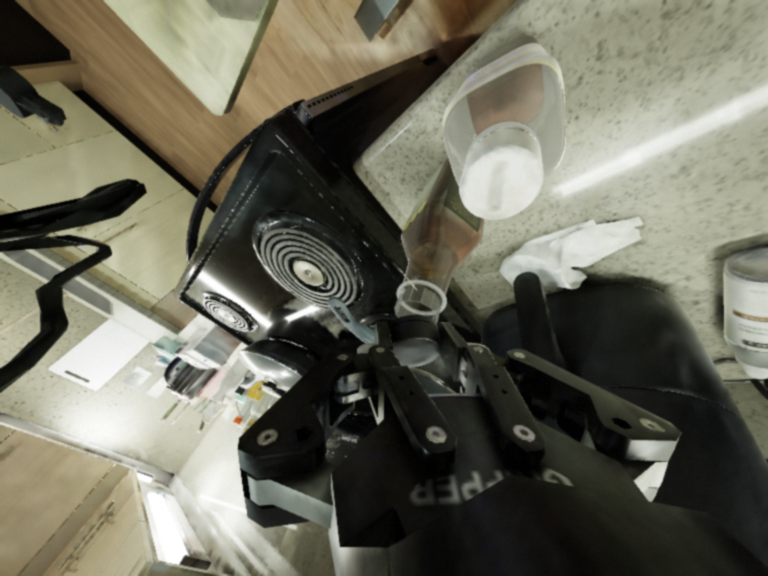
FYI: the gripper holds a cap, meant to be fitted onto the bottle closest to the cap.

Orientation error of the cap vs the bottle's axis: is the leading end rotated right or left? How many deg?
left, 21 deg
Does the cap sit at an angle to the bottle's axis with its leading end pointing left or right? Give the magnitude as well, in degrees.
left, 21 deg
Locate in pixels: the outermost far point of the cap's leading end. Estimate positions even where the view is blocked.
(406, 346)
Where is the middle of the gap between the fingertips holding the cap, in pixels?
(411, 334)
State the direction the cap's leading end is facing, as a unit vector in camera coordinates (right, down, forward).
[-0.05, -0.70, 0.71]
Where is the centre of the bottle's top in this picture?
(415, 315)
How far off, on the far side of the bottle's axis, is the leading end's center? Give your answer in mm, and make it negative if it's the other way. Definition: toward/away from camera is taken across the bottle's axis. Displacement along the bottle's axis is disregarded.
2
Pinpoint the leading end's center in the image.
(410, 331)
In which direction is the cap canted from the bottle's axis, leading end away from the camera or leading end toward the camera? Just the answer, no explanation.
away
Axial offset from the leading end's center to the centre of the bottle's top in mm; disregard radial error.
13 mm
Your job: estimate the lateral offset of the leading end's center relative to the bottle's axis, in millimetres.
3 mm
